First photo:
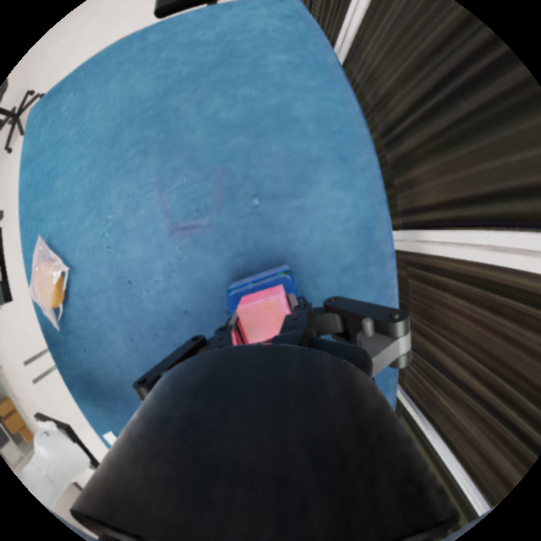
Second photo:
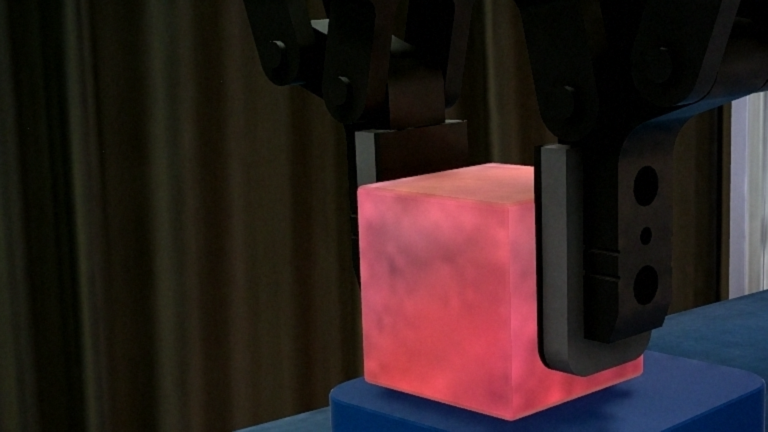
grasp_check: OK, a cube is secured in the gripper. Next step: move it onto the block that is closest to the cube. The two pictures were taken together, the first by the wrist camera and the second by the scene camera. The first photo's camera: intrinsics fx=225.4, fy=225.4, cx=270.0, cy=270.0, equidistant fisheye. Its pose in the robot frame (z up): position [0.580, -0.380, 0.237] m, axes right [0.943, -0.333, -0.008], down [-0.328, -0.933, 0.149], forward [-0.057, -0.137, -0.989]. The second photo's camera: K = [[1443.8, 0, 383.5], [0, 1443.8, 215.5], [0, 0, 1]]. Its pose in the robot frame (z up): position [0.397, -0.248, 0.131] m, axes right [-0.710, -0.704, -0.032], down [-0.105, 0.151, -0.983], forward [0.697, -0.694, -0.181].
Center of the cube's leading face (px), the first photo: (268, 309)
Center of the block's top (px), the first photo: (268, 318)
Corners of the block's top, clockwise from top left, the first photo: (223, 297), (290, 274), (311, 336), (248, 356)
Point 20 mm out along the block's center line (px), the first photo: (267, 327)
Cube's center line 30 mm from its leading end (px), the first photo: (268, 322)
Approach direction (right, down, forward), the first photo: [0.01, -0.15, 0.99]
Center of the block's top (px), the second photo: (546, 385)
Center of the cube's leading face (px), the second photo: (503, 379)
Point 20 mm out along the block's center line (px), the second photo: (545, 276)
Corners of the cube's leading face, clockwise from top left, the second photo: (362, 382), (496, 342), (645, 375), (511, 423)
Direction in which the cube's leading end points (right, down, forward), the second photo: [0.04, 0.98, 0.17]
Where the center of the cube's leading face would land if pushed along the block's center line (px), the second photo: (503, 392)
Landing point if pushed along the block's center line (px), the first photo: (268, 308)
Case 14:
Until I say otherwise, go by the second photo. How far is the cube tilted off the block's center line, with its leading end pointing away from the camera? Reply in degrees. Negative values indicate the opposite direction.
-0.6
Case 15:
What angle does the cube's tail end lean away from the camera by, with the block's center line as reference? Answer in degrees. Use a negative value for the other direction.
+0.6
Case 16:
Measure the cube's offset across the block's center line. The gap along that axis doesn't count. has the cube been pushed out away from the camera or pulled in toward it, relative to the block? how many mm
pulled in toward the camera, 4 mm
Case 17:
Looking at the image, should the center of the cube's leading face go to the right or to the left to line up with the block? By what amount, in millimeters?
Right, 8 mm
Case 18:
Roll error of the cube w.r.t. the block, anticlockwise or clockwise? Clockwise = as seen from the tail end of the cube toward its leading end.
Clockwise
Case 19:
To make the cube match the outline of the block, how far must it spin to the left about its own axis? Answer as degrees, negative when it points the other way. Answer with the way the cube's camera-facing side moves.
-1.9
